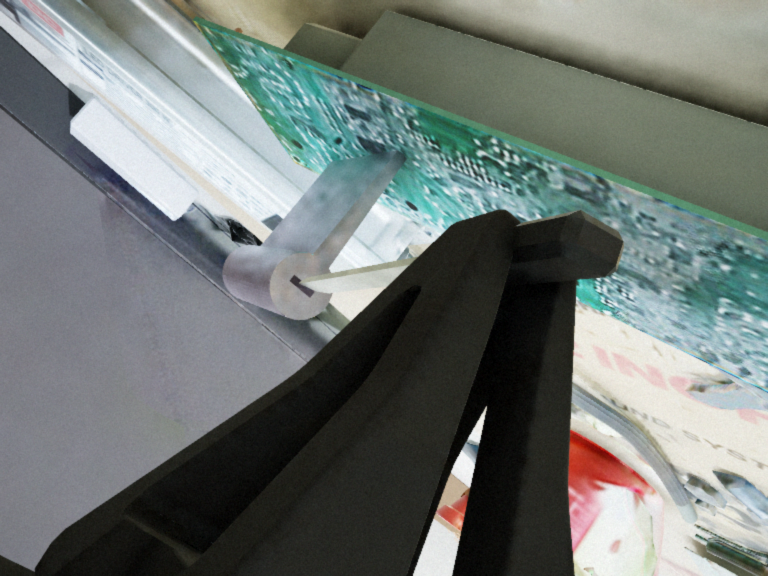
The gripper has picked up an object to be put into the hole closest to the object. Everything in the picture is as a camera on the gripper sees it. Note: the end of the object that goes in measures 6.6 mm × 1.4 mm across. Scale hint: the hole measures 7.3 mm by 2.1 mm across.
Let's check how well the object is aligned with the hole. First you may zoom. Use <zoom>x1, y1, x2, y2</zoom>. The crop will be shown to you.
<zoom>270, 240, 370, 340</zoom>
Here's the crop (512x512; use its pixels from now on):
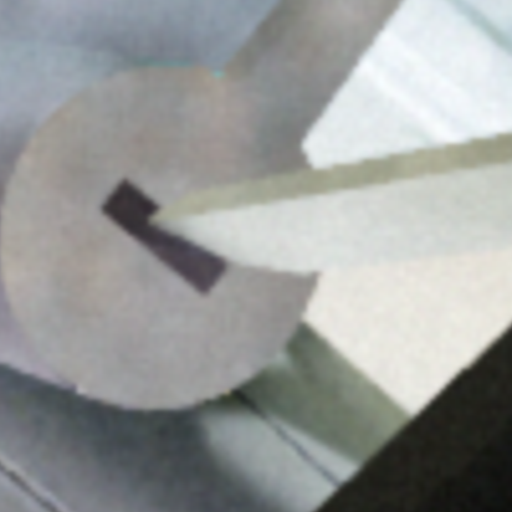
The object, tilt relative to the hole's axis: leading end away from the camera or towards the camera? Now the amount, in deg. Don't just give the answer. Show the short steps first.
If it were straight, the object would be seen about 21° from end-on
It's seen about 18° from end-on
Its back end leans 21 - 18 = 3° towards the camera, so its leading end points away from the camera
=> 3° away
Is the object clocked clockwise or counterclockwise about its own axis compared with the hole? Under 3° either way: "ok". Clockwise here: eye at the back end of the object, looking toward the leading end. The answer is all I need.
Counterclockwise
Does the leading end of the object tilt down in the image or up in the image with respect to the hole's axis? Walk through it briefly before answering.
Leading end at [195, 240]
30 mm back along its center line: [414, 207]
If it were straight, that would be at [434, 301]
The difference has a component of 85.8 px up in the image
At about 23.41 px/mm, that's 85.8 / 23.41 = 3.7 mm
Its back end leans asin(3.7 / 30) = 7° that way, so its leading end points down in the image
=> Down
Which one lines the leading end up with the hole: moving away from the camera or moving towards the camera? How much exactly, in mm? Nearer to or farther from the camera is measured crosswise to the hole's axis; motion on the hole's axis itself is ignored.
0.4 mm towards
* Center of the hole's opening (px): [165, 237]
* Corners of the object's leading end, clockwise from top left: [148, 214], [245, 257], [241, 267], [144, 223]
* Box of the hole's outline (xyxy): [99, 177, 229, 297]
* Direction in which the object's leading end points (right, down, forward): [-0.40, 0.05, 0.91]
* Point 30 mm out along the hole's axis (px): [395, 297]
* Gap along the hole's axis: 3.2 mm
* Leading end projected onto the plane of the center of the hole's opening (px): [174, 235]
